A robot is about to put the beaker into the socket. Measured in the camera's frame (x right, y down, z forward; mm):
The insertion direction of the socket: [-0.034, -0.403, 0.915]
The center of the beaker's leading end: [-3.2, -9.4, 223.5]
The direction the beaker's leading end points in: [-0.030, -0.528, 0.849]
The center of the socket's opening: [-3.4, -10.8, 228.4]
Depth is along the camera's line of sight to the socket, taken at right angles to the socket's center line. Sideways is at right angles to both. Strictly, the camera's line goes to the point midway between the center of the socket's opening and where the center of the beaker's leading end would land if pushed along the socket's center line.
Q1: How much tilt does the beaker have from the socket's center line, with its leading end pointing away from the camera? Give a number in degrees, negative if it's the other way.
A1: -8
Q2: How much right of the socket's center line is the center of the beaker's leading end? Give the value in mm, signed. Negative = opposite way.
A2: 0.0
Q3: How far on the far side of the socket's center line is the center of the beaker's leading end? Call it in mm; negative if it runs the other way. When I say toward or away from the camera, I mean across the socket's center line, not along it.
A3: -0.7
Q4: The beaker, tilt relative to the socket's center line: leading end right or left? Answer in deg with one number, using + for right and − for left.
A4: 1
